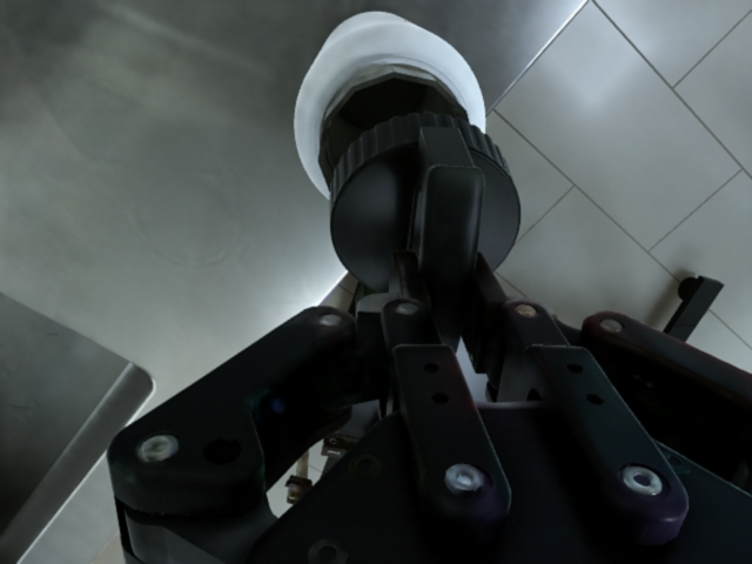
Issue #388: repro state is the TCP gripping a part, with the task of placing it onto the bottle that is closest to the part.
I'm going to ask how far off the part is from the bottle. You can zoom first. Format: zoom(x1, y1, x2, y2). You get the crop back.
zoom(230, 80, 600, 450)
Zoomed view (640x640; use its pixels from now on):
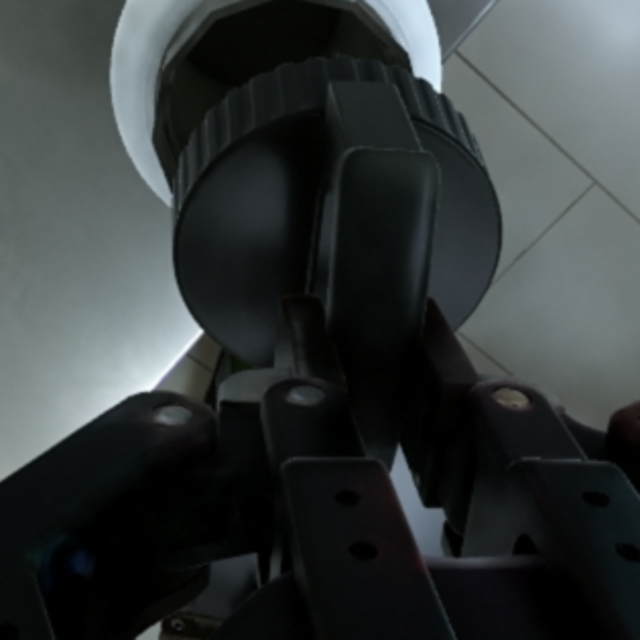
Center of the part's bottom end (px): (327, 204)
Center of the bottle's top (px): (288, 132)
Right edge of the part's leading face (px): (481, 161)
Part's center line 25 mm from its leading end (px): (339, 269)
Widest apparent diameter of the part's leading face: 313 px
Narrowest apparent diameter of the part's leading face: 267 px
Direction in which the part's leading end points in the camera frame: [-0.04, -0.64, 0.76]
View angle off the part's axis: 32°
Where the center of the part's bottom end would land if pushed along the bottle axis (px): (320, 185)
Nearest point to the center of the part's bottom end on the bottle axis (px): (292, 149)
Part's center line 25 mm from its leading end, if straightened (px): (340, 246)

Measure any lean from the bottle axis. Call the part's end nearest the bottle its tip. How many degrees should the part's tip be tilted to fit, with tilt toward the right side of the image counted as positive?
-3°

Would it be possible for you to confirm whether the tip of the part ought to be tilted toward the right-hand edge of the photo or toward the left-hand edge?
It ought to be tilted toward the left-hand edge.

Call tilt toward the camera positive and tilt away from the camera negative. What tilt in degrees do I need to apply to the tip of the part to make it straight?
-11°

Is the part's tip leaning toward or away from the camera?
It's leaning toward the camera.

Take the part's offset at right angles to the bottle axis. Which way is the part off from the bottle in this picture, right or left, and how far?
Right, 3.8 mm

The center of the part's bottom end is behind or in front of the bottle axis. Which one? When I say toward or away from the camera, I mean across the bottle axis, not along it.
Behind

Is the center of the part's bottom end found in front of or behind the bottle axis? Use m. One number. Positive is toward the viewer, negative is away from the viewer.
-0.0145
